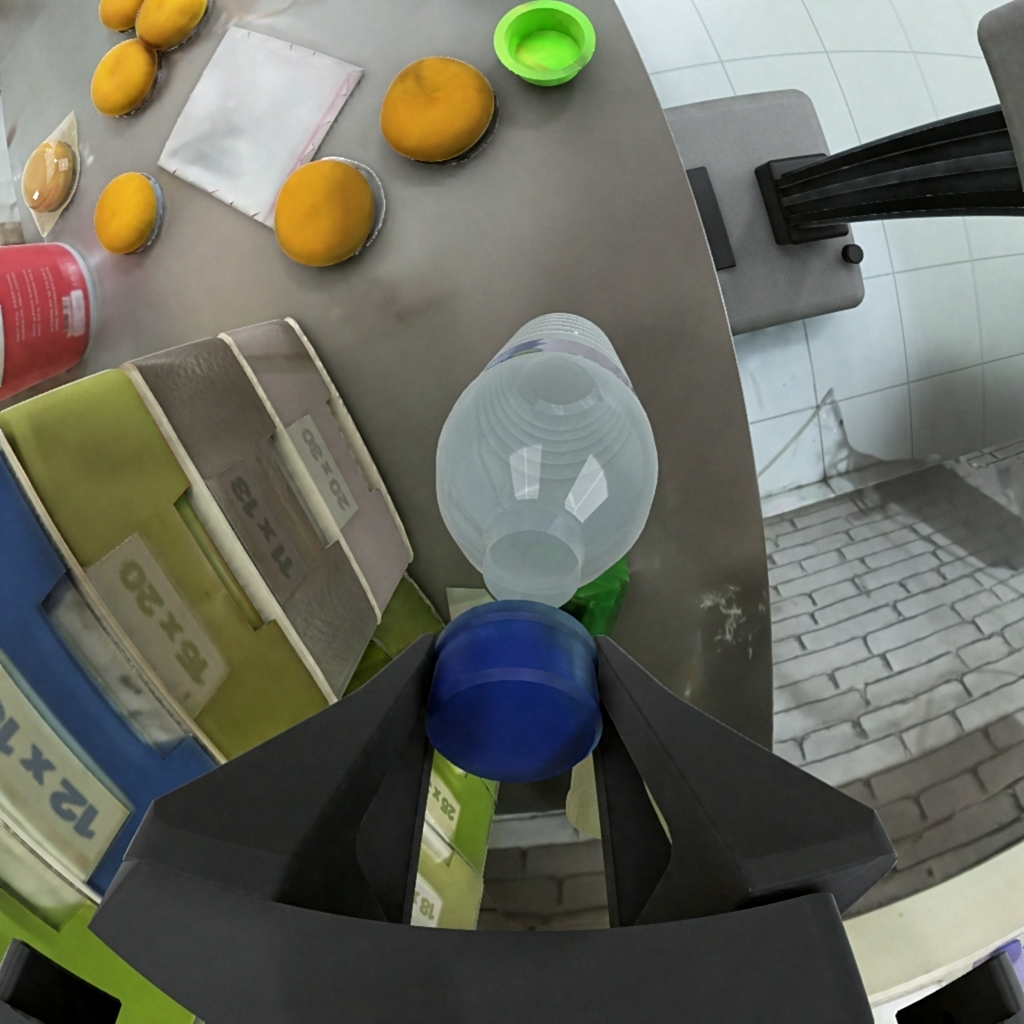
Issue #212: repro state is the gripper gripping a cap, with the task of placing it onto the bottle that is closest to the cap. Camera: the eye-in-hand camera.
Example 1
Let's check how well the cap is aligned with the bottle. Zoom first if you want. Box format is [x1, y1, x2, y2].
[350, 440, 690, 780]
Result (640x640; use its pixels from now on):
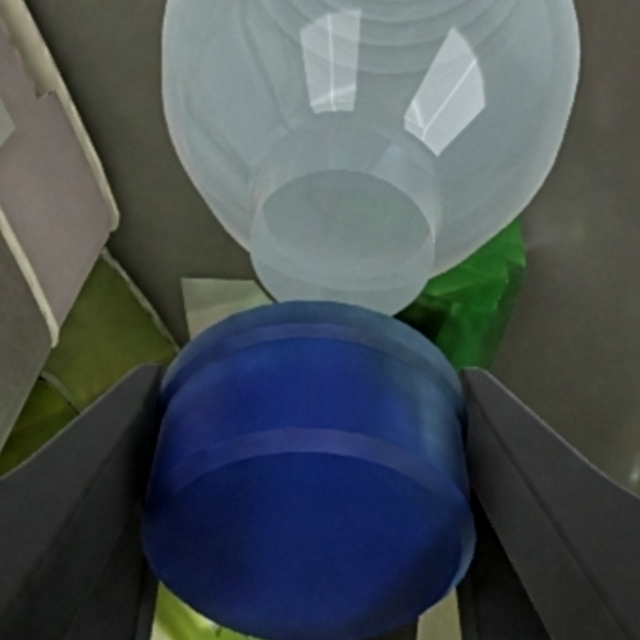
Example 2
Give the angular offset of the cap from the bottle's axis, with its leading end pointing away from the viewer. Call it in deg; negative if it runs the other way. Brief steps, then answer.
If it were straight, the cap would be seen about 44° from end-on
It's seen about 43° from end-on
Its rear end leans 44 - 43 = 1° toward the viewer, so its leading end points away from the viewer
Answer: 1
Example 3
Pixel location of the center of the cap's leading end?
[311, 425]
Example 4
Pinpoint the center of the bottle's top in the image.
[341, 251]
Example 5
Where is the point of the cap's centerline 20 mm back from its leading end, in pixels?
[307, 559]
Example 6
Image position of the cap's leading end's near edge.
[330, 300]
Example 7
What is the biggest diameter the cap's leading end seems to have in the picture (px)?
309 px
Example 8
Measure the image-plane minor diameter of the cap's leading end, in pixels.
226 px
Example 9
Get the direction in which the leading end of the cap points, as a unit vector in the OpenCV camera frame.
[0.03, -0.43, 0.90]
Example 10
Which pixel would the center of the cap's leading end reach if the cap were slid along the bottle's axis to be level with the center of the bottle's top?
[336, 266]
